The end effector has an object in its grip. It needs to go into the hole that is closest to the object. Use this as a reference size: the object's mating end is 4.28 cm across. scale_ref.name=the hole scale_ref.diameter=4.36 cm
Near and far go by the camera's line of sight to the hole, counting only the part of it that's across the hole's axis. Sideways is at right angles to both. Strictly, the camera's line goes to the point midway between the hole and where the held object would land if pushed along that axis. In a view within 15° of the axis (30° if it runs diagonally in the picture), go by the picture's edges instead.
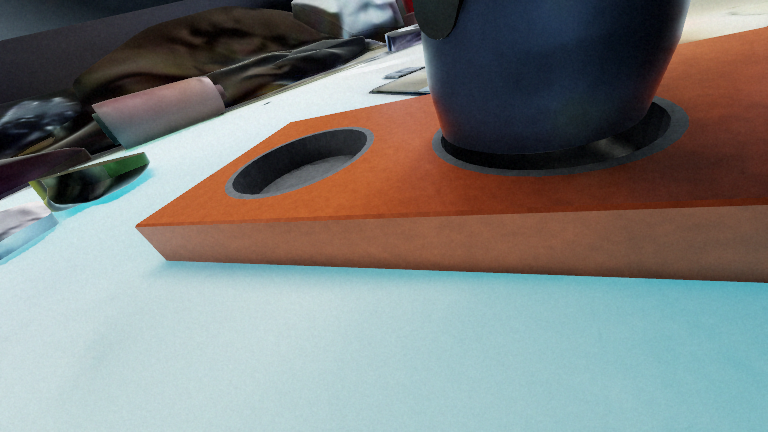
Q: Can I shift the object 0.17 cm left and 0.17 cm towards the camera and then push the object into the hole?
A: Not yet. That move goes the wrong way. Move the object 0.17 cm right and 0.17 cm towards the camera. Then slide it straight in.

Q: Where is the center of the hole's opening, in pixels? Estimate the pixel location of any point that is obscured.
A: (537,123)

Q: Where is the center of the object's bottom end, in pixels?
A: (529,120)

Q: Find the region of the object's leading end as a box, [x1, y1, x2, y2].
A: [443, 92, 644, 160]

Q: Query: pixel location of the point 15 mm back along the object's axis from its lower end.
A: (532,49)

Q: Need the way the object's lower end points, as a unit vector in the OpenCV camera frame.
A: [0.25, 0.80, 0.55]

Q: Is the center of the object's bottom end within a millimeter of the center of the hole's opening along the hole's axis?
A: yes

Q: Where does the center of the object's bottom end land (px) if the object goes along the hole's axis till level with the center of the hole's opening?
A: (529,121)
